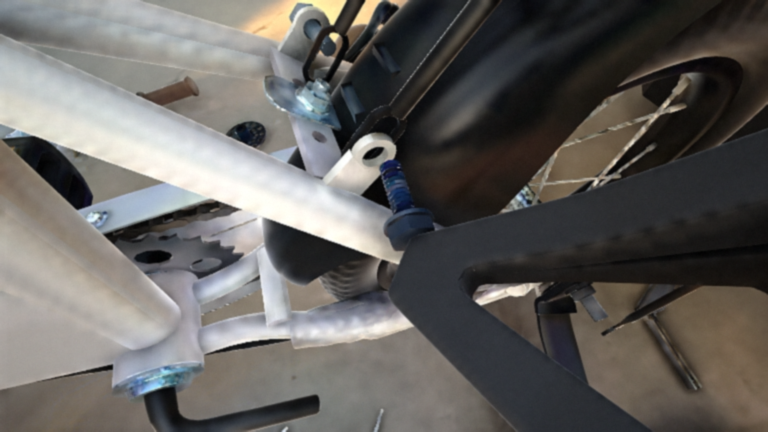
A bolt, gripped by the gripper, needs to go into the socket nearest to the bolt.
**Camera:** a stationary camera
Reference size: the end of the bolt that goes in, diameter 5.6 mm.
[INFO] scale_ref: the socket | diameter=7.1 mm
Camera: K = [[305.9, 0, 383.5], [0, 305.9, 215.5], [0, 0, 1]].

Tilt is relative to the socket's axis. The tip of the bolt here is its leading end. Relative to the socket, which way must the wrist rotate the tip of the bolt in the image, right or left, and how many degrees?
Left, 8 degrees
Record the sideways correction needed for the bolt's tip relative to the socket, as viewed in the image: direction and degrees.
Left, 8°
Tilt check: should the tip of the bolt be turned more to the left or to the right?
left
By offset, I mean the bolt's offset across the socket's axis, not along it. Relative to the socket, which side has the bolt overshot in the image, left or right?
Right
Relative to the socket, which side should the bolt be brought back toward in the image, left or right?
Left
